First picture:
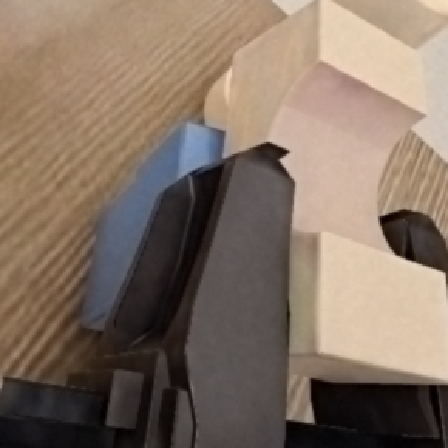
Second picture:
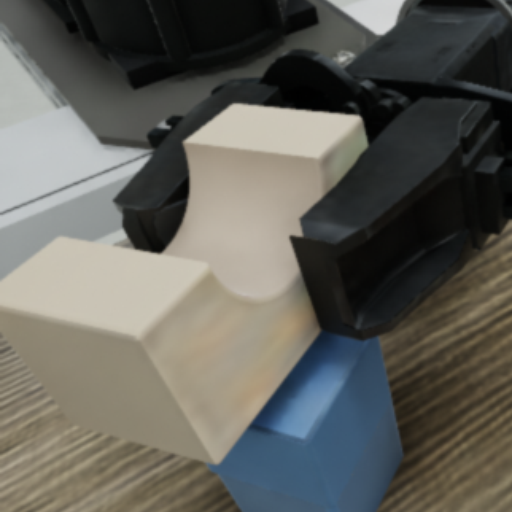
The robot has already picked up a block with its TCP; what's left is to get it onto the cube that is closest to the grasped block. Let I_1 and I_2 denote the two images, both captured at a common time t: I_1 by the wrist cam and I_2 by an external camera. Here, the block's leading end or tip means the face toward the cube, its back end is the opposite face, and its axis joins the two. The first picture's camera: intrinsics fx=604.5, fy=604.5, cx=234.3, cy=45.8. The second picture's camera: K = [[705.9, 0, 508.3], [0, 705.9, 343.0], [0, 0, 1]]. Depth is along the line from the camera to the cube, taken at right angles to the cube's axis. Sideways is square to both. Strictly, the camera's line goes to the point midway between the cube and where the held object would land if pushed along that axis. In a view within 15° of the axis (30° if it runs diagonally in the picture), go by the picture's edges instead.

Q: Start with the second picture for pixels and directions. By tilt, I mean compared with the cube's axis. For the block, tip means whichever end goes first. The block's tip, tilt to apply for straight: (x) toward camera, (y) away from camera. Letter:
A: y
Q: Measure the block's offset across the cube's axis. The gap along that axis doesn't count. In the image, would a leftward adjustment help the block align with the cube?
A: No
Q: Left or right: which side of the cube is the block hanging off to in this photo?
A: left
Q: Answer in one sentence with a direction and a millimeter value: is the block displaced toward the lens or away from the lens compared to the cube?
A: It is displaced 6 mm away from the lens.
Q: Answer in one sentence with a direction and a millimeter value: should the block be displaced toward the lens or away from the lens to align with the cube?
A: It should be displaced 6 mm toward the lens.
